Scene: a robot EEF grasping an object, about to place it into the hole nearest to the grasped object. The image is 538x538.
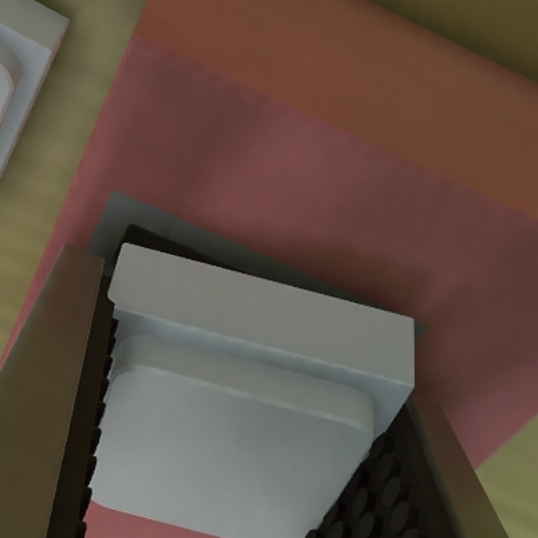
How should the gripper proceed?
Tilt the object's back end 4° to the near side, pivoting on its leading end. Turn it 10° clockwise, as seen from its back end. Move the object 0.0034 m left and 0.0049 m to the far side. Then push it straight in.

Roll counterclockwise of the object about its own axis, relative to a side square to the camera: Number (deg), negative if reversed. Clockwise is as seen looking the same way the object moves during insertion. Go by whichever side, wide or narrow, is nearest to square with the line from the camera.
-8

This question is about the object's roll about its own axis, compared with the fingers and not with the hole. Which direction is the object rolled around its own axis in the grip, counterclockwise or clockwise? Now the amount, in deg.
12° counterclockwise
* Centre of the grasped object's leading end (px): (232, 371)
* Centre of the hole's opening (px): (204, 368)
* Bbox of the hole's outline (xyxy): [45, 222, 389, 484]
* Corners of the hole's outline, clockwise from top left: (129, 222), (389, 334), (263, 484), (45, 397)
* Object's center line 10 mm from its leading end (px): (221, 440)
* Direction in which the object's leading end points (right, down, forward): [0.18, -0.73, 0.65]
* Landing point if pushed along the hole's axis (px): (237, 344)
